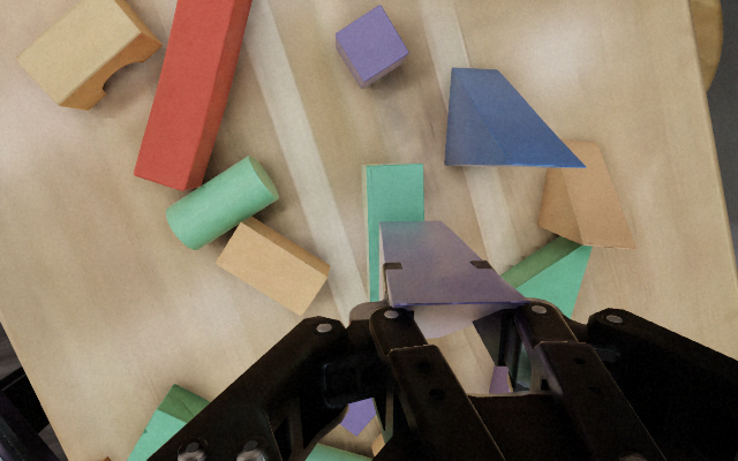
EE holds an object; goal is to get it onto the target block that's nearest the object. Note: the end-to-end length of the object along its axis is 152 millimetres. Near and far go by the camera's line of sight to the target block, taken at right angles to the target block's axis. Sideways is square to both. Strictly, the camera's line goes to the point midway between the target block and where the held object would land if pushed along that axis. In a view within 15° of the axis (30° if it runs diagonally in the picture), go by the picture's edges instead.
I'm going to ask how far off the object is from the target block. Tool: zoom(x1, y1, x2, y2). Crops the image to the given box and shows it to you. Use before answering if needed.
zoom(240, 50, 640, 450)
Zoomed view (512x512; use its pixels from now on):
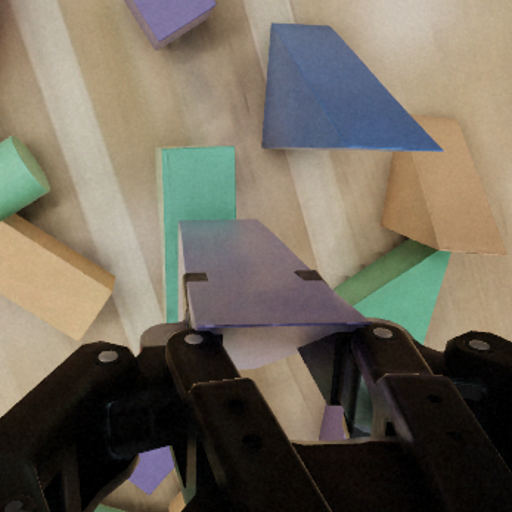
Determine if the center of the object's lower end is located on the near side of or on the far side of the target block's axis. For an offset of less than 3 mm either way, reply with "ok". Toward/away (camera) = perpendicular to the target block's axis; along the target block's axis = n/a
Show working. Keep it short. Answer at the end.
Leading end at (216, 295), target block at (201, 295)
Gap along the axis ≈ 17.5 mm
Pushed straight on, it lands at (211, 286)
Its miss has a component of 4.2 px to the near side
Scale that way ≈ 1.88 px/mm
Offset = 4.2 / 1.88 = 2.2 mm
Answer: ok
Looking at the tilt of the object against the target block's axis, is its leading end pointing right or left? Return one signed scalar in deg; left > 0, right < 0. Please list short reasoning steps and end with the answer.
Leading end at (216, 295)
50 mm back along its center line: (232, 331)
If it were straight, that would be at (234, 330)
The difference has a component of 1.9 px left
At about 2.52 px/mm, that's 1.9 / 2.52 = 0.8 mm
Its rear end leans asin(0.8 / 50) = 1° that way, so its leading end points right
Answer: -1
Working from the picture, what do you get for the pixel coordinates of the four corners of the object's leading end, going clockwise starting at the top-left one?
(177, 219), (257, 218), (253, 368), (177, 369)
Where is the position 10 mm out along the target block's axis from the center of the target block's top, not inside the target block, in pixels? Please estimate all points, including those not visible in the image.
(203, 301)
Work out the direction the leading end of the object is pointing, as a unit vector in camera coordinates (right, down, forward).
[-0.04, -0.17, 0.98]
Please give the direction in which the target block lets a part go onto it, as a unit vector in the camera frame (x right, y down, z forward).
[-0.05, -0.16, 0.99]
